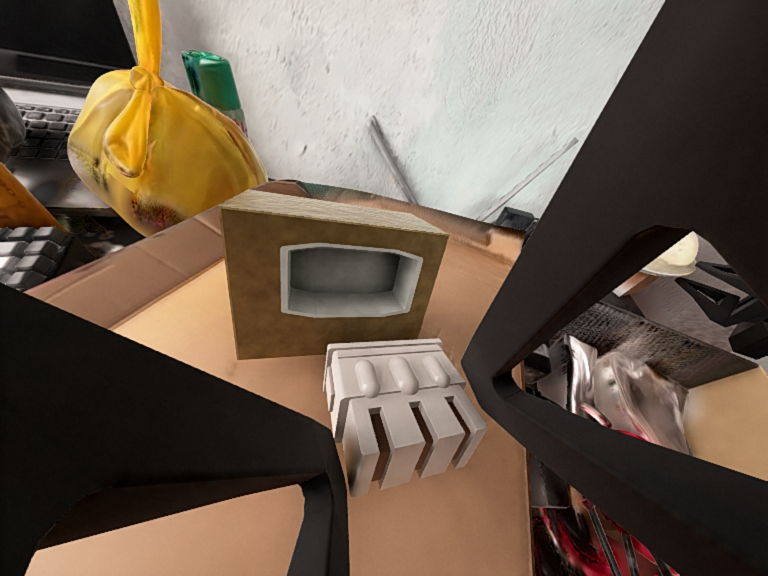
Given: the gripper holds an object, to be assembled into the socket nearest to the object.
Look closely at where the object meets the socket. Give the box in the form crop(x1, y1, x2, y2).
crop(190, 210, 490, 510)
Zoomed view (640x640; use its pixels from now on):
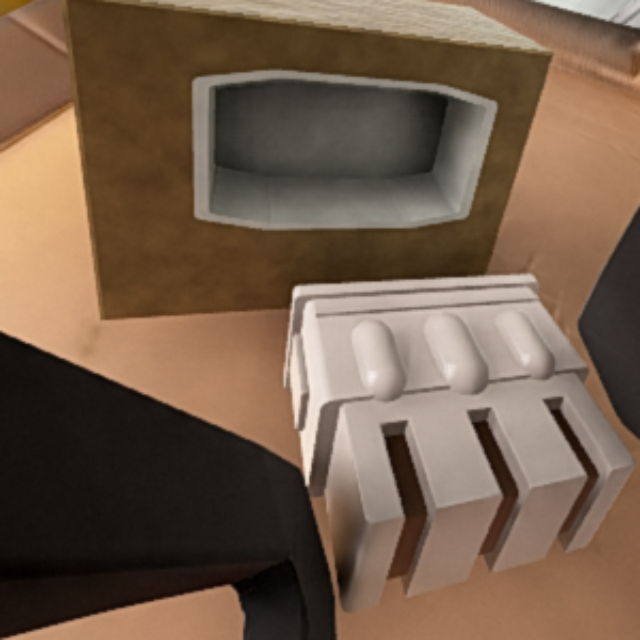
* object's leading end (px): (412, 324)
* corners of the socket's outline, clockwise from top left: (208, 71), (489, 95), (456, 222), (208, 224)
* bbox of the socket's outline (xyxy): [208, 71, 489, 224]
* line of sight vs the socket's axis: 29°
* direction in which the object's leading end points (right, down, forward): [-0.29, -0.47, 0.83]
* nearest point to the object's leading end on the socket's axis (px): (365, 195)

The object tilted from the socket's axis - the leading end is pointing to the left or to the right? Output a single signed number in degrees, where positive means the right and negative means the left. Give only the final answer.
-1

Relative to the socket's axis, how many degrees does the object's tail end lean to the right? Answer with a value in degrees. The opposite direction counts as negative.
1

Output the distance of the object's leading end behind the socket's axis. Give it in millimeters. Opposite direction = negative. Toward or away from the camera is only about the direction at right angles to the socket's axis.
29

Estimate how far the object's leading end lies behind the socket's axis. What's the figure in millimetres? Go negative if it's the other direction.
29
